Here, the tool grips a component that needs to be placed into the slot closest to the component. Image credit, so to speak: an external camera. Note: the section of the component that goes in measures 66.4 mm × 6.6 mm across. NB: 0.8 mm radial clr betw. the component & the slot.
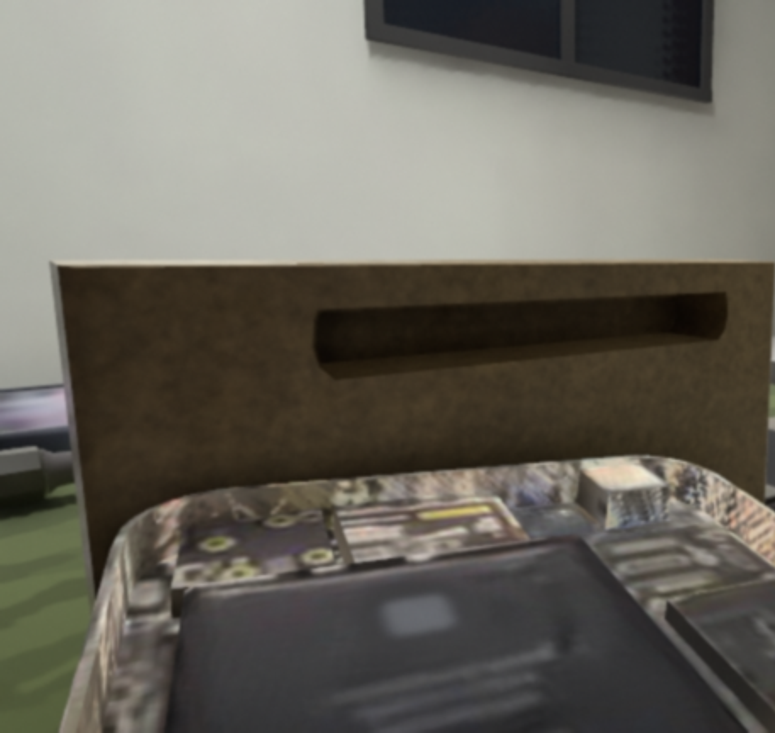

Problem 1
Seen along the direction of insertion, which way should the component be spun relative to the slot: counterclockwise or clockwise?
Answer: It should be spun counterclockwise.

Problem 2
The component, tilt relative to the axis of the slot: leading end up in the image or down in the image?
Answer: Up

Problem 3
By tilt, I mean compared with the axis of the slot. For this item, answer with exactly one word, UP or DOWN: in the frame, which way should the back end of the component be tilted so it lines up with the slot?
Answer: UP

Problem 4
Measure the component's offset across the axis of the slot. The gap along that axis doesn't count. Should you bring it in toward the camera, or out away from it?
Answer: Out away from it

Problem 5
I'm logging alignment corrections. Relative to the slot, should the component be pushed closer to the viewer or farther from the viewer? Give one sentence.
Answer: It should be pushed farther from the viewer.

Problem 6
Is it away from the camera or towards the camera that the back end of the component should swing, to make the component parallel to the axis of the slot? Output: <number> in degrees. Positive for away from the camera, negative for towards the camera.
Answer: 9

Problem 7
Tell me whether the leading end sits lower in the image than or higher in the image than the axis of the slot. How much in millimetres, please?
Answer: Lower, 24.8 mm

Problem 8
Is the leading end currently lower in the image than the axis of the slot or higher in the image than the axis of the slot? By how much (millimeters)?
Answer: Lower, 24.8 mm
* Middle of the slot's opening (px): (563, 327)
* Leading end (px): (453, 490)
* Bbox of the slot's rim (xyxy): [310, 291, 728, 382]
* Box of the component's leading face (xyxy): [180, 451, 653, 542]
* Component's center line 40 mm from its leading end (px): (587, 691)
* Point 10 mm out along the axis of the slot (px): (606, 335)
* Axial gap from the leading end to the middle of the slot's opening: 6.0 mm
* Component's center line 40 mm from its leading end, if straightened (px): (674, 616)
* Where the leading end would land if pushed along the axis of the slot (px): (431, 478)
